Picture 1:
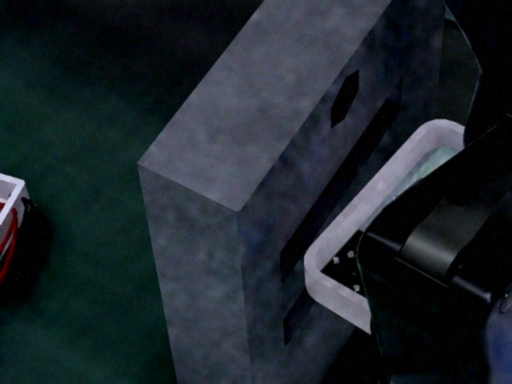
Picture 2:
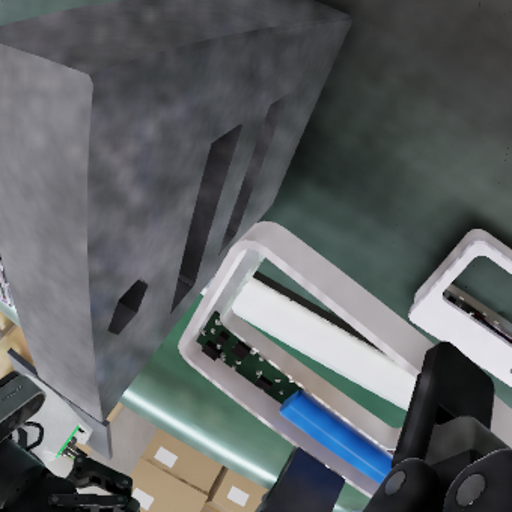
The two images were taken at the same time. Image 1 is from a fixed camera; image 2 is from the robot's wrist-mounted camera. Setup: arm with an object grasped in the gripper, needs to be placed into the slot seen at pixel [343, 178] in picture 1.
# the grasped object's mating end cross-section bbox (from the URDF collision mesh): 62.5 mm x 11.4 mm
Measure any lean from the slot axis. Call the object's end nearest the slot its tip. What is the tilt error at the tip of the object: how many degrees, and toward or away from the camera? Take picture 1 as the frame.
7° away from the camera

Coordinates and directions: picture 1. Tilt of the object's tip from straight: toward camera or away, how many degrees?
Away, 7°

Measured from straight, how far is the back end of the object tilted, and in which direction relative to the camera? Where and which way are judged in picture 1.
7°, toward the camera

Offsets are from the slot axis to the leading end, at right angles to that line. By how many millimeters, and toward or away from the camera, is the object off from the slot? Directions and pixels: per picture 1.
14.2 mm toward the camera.

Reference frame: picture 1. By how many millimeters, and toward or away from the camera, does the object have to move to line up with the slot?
14.2 mm away from the camera.

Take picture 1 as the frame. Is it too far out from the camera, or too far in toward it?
Too far in toward the camera, 14.2 mm.

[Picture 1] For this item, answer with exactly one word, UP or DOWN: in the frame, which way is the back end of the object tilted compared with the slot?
DOWN

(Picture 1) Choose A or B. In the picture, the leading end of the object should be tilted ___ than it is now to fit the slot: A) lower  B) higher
A

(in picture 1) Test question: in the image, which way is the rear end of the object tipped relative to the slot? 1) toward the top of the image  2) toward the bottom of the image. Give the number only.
2

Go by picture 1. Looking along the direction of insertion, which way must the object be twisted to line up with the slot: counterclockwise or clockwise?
counterclockwise

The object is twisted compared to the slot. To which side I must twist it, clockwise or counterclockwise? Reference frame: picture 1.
Counterclockwise

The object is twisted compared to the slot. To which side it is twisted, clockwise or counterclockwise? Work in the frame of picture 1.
Clockwise

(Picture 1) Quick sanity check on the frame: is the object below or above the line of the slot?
Below

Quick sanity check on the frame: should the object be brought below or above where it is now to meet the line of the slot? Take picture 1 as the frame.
Above
